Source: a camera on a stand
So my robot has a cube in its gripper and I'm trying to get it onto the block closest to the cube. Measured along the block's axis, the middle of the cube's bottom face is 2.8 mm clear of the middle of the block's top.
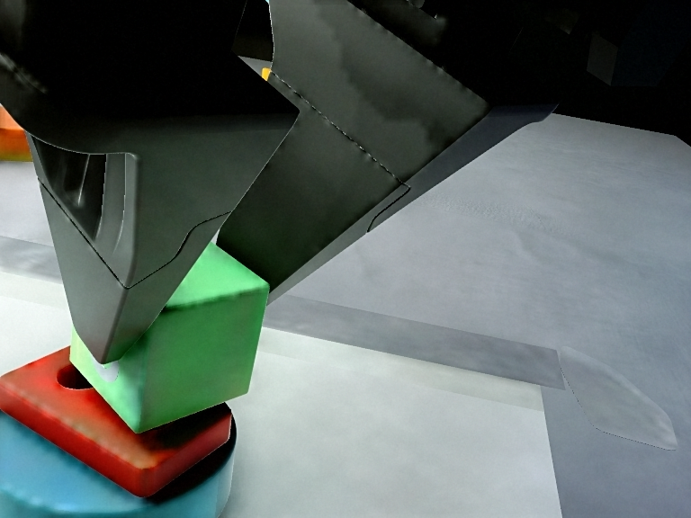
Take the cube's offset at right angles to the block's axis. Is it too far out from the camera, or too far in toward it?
Too far out from the camera, 1 mm.
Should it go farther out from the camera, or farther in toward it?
Farther in toward the camera, 1 mm.
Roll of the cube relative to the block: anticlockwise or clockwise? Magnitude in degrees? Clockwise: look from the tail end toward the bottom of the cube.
13 degrees clockwise
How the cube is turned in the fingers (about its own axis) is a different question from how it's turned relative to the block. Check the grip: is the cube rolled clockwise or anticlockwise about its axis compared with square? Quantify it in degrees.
2 degrees clockwise
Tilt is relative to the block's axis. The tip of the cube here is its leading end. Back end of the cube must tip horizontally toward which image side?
Left
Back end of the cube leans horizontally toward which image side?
Right
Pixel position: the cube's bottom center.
[159, 378]
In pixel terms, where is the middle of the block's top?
[115, 393]
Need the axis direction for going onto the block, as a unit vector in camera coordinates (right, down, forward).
[-0.15, 0.92, 0.37]
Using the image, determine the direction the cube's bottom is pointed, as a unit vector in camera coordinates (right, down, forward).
[-0.22, 0.88, 0.41]
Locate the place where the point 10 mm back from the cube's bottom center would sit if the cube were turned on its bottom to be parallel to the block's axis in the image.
[162, 336]
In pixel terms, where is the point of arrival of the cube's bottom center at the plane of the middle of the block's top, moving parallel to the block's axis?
[159, 389]
